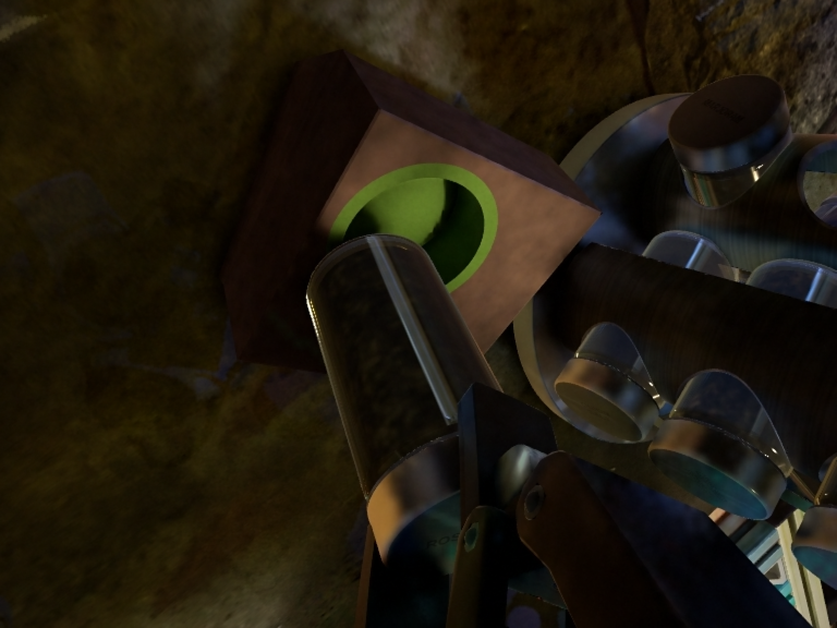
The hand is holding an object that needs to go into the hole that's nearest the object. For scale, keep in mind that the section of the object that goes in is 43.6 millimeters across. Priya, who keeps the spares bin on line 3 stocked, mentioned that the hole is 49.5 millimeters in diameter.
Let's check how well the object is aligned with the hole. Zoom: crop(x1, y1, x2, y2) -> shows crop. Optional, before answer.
crop(60, 120, 550, 610)
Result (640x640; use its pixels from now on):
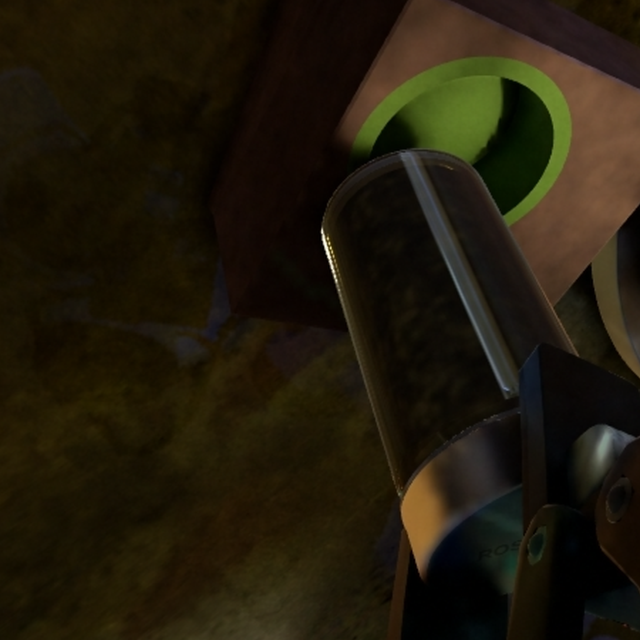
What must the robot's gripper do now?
Move the object 19 mm right and 6 mm closer to the camera. Then push it straight in.
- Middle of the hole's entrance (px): (463, 162)
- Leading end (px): (403, 213)
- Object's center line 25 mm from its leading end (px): (432, 280)
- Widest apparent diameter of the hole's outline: 198 px
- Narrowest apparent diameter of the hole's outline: 146 px
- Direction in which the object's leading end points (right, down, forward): [-0.32, -0.67, 0.67]
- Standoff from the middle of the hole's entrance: 1 mm
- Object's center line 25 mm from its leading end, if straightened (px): (433, 281)
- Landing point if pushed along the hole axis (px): (403, 211)
